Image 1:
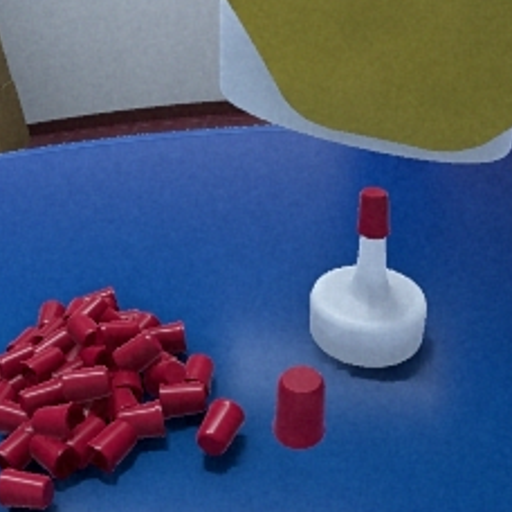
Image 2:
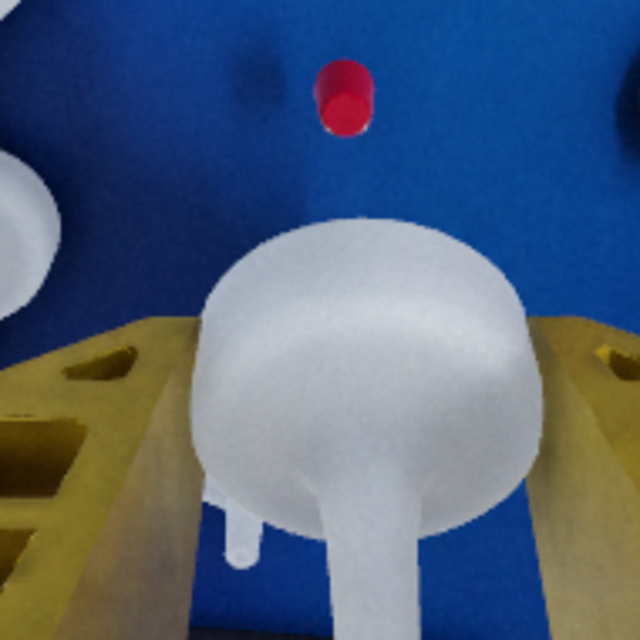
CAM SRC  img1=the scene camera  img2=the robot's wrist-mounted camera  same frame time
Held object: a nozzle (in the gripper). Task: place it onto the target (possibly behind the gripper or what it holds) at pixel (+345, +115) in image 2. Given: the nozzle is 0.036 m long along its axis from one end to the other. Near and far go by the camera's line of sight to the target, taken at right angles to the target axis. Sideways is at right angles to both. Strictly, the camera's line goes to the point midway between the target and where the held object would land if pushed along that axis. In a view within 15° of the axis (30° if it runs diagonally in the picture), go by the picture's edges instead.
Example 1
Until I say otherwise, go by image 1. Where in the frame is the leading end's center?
(367, 103)

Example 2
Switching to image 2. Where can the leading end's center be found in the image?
(361, 346)

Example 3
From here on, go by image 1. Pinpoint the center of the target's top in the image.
(301, 378)

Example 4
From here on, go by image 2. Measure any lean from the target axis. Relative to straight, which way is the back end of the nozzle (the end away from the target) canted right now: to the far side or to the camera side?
Far side

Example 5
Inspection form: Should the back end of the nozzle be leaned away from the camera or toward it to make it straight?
The back end should be leaned 9° toward the camera.

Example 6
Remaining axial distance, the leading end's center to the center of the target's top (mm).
39 mm

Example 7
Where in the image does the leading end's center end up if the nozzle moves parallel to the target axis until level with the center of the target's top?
(349, 169)

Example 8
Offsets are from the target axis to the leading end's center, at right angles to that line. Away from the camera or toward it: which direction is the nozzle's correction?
Toward the camera.

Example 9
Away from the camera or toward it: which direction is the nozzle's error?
Away from the camera.

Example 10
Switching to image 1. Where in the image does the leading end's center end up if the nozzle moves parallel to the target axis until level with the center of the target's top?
(355, 381)

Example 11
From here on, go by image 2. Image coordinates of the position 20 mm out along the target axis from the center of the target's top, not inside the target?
(350, 185)

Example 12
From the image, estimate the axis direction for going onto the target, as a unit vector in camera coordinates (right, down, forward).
[0.03, -0.37, 0.93]

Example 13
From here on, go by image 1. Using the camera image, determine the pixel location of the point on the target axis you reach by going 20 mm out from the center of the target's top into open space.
(303, 255)
